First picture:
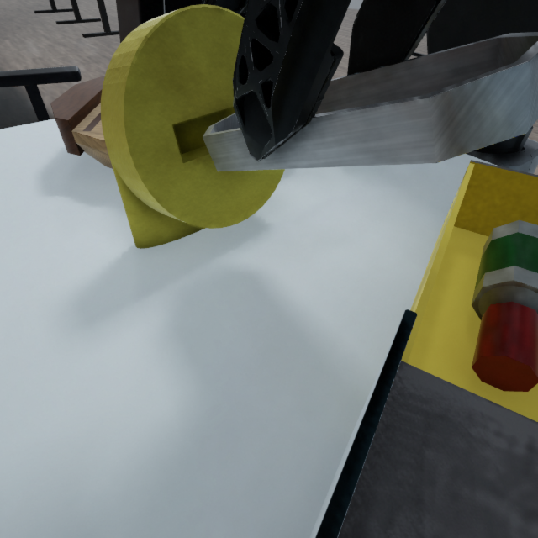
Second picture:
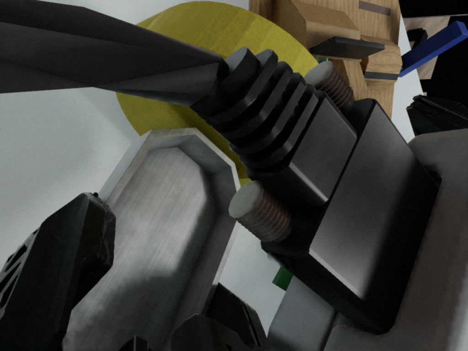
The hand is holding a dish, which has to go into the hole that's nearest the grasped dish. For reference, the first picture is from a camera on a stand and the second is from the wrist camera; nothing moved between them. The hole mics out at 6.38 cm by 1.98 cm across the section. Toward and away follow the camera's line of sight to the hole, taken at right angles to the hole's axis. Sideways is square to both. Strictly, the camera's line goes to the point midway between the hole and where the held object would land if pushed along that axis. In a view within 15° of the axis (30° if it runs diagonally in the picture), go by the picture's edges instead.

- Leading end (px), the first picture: [233, 132]
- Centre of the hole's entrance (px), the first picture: [224, 129]
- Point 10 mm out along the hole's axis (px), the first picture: [235, 129]
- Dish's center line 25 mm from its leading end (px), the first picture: [263, 127]
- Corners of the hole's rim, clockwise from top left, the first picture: [172, 124], [262, 98], [267, 132], [183, 163]
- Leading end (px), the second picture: [205, 150]
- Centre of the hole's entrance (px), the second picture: [211, 139]
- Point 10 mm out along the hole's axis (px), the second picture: [202, 154]
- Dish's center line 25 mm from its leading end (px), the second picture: [185, 189]
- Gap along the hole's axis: 0.0058 m
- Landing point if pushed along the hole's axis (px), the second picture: [210, 142]
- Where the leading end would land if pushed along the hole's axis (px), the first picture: [227, 132]

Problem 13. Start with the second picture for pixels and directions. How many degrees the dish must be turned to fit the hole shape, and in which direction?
8° clockwise

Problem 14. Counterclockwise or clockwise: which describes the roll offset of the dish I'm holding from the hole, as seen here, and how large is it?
Counterclockwise, 8°.

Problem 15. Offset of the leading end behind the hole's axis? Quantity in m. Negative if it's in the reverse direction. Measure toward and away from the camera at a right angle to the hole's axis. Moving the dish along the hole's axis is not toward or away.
0.0026

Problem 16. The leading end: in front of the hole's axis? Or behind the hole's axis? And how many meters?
Behind, 0.0026 m

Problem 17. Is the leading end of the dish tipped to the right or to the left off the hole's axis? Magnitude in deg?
Left, 4°

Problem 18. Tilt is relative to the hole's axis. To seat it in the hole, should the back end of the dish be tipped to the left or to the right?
left

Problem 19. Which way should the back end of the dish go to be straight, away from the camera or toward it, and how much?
Away from the camera, 6 degrees.

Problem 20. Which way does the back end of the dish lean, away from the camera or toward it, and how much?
Toward the camera, 6 degrees.

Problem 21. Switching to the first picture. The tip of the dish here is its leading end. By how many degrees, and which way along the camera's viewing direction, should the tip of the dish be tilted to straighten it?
2° toward the camera
